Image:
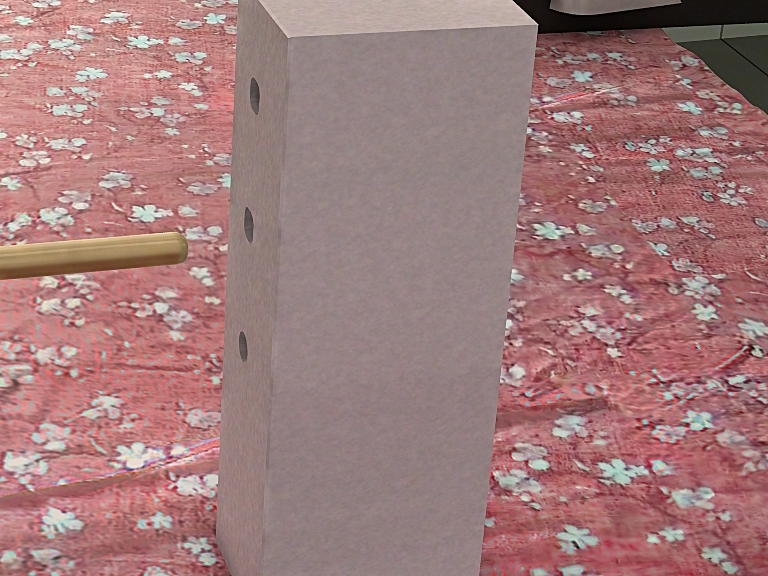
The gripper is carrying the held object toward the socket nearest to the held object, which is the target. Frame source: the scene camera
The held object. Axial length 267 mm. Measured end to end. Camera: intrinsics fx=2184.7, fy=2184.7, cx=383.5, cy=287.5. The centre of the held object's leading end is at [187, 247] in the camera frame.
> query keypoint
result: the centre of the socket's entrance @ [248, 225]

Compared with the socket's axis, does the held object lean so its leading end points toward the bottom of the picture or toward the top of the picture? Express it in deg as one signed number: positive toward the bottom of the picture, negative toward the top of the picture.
0

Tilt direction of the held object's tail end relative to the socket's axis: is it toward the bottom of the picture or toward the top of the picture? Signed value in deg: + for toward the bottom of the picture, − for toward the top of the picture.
0

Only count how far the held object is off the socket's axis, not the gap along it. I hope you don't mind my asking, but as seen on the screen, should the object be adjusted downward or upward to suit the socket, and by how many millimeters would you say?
Upward, 3.9 mm
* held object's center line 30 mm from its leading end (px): [57, 258]
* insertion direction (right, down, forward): [0.95, -0.08, 0.31]
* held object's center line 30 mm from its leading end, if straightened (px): [57, 257]
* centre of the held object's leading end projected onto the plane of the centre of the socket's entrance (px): [248, 242]
